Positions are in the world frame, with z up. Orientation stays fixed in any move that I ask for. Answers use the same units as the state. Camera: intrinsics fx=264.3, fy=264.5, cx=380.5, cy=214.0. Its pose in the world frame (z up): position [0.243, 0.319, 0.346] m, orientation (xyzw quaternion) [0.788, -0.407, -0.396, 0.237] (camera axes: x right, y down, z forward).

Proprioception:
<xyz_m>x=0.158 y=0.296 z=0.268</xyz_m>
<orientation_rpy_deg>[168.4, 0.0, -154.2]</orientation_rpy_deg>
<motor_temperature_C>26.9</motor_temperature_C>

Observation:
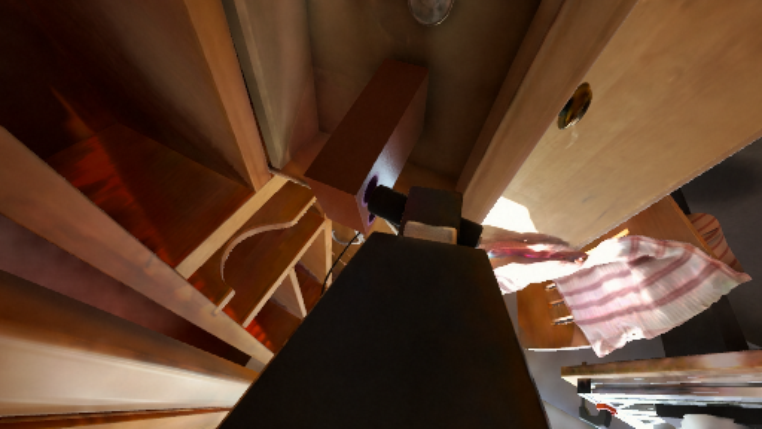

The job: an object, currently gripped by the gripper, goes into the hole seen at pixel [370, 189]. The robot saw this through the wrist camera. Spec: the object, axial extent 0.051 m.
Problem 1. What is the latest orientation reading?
[168.4, 0.0, -154.2]
